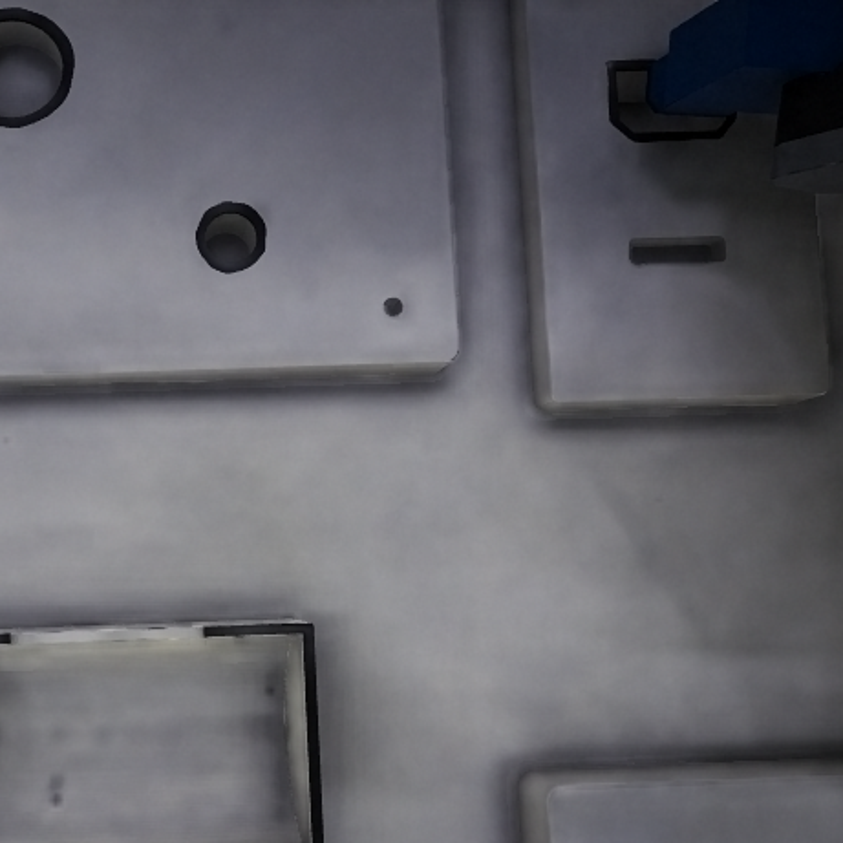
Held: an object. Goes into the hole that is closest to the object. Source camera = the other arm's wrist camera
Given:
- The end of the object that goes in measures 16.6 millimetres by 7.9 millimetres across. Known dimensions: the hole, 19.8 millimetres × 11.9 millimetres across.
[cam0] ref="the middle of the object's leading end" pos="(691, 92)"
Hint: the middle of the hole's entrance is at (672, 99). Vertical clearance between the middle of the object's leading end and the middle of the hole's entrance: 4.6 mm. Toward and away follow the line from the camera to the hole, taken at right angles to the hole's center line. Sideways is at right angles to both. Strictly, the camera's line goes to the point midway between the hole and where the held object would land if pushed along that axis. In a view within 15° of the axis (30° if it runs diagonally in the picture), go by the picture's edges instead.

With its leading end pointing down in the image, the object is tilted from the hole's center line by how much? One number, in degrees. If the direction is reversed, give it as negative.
-10.9

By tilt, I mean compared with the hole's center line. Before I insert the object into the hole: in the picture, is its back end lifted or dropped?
Dropped

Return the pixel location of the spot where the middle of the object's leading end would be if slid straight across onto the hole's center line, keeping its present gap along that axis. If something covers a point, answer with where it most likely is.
(688, 85)

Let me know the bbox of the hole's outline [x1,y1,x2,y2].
[615, 66, 728, 132]

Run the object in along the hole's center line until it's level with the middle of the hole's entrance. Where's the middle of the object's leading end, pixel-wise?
(675, 106)

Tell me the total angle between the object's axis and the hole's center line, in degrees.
11.6°
